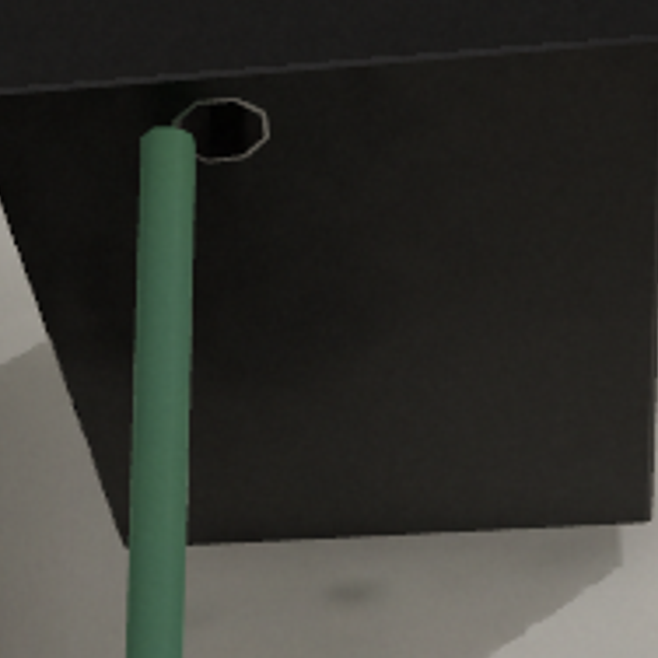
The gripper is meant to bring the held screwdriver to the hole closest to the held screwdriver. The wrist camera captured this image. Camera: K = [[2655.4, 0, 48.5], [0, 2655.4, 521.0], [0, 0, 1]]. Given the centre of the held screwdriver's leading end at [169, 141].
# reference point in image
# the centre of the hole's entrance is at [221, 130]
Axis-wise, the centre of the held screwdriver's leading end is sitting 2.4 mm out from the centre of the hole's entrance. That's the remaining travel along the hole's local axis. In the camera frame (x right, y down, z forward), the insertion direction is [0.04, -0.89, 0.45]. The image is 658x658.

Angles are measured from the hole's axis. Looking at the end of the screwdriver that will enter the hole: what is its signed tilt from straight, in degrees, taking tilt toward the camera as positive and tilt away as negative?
5°
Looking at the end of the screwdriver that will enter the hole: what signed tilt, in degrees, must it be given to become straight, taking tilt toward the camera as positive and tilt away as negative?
-5°
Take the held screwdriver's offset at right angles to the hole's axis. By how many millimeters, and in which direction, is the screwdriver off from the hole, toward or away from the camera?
2 mm toward the camera
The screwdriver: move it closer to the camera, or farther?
Farther
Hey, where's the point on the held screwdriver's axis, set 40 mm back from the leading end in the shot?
[156, 587]
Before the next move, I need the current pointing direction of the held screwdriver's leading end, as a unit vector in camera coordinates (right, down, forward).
[0.04, -0.93, 0.36]
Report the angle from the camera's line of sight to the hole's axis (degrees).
55 degrees
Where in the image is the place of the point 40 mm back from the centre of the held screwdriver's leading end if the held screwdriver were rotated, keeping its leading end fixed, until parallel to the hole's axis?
[161, 568]
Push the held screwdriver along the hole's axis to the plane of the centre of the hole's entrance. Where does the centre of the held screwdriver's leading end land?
[169, 117]
